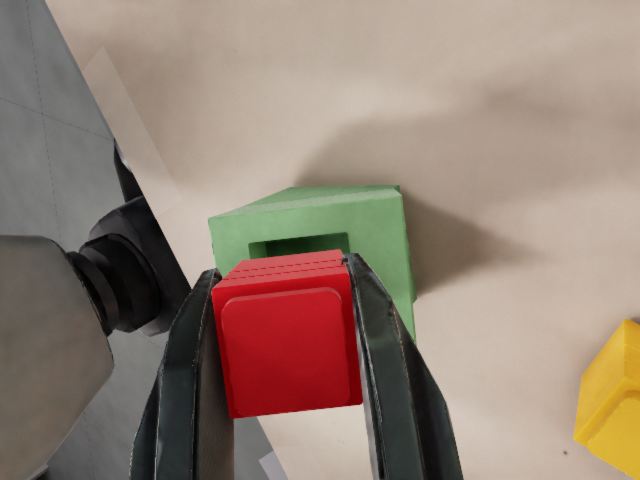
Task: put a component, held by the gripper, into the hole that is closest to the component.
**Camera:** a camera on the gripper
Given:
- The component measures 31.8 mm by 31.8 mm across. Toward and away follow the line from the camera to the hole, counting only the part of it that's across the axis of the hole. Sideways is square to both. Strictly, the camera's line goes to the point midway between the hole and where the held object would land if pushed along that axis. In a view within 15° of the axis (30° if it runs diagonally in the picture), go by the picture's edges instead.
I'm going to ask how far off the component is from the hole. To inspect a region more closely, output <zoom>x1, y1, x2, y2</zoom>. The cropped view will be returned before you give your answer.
<zoom>230, 190, 440, 400</zoom>
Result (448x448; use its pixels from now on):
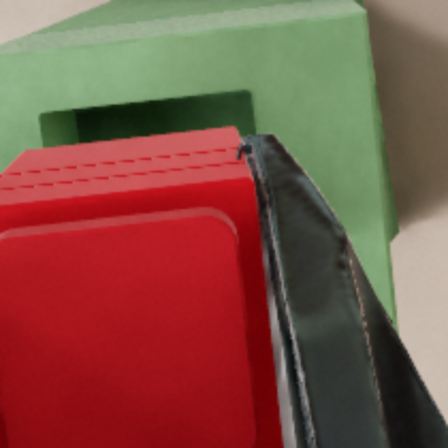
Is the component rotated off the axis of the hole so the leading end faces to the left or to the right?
left
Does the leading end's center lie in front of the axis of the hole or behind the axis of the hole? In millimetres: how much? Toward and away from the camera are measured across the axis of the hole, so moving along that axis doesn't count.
behind, 1.5 mm
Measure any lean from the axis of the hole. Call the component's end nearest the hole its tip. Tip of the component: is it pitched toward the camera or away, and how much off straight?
Away, 4°
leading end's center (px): x=141, y=244
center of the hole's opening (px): x=157, y=206
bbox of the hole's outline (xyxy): [37, 89, 275, 316]
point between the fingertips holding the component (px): x=114, y=155
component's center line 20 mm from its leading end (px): x=133, y=286
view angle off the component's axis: 15°
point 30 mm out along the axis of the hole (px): x=128, y=264
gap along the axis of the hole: 15.9 mm
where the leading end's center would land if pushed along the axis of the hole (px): x=155, y=215
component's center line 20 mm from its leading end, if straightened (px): x=119, y=291
